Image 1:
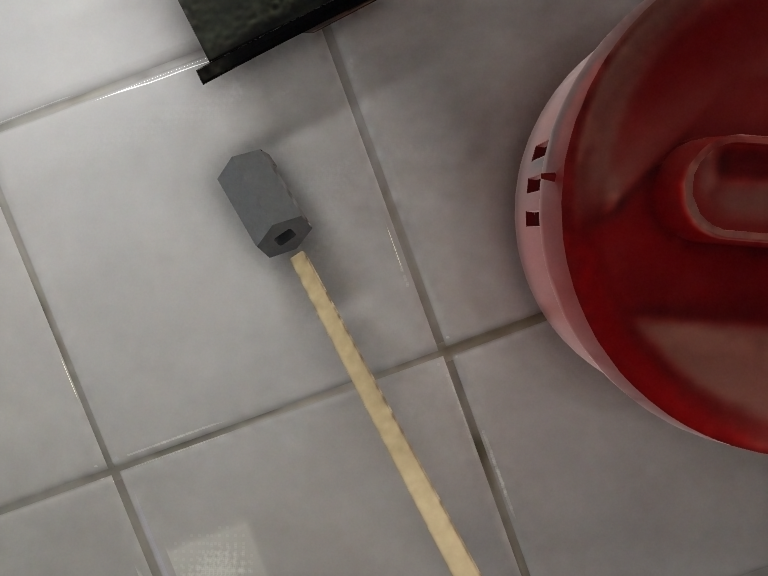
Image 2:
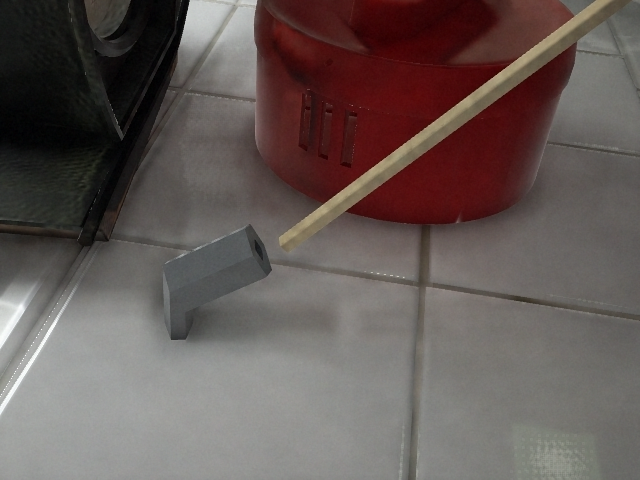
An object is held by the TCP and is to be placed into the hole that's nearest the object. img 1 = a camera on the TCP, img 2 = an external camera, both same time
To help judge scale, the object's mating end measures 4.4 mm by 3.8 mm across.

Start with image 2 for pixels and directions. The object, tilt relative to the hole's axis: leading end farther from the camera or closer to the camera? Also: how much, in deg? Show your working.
If it were straight, the object would be seen about 78° from end-on
It's seen about 69° from end-on
Its tail end leans 78 - 69 = 9° closer to the camera, so its leading end points farther from the camera
Final answer: farther, 9 degrees
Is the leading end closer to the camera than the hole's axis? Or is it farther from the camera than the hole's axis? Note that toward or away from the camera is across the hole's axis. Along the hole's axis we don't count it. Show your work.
Image 2: leading end at [283, 245], hole at [258, 249]
Image 1: leading end at [299, 258], hole at [285, 237]
Let g be the gap along the axis, d the offset away from image 2's camera, and s the offset downward in image 2
s ≈ 1.6 mm
In image 2 it looks 7.0 mm out along the axis: 0.97 g + 0.24 d = 7.0
In image 1 it looks 0.3 mm across the axis (right is positive): 0.88 d - 0.47 s = 0.3
Solving: g = 6.9 mm, d = 1.2 mm
Final answer: farther
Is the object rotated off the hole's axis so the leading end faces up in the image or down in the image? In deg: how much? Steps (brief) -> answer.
Leading end at [283, 245]
50 mm back along its center line: [427, 138]
If it were straight, that would be at [448, 172]
The difference has a component of 39.2 px up in the image
At about 3.76 px/mm, that's 39.2 / 3.76 = 10.4 mm
Its tail end leans asin(10.4 / 50) = 12° that way, so its leading end points down in the image
Final answer: down, 12 degrees
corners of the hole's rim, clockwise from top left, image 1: [273, 239], [289, 227], [296, 235], [280, 246]
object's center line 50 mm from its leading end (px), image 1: [371, 394]
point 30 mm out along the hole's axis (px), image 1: [336, 322]
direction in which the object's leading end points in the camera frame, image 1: [-0.40, -0.65, 0.65]
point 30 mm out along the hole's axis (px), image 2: [355, 207]
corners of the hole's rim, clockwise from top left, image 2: [254, 237], [262, 249], [263, 262], [255, 250]
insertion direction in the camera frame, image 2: [-0.90, 0.39, 0.17]
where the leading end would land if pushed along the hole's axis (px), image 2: [261, 254]
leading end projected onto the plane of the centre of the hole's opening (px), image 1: [287, 240]
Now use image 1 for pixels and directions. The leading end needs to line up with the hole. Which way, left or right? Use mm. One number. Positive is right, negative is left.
-0.3
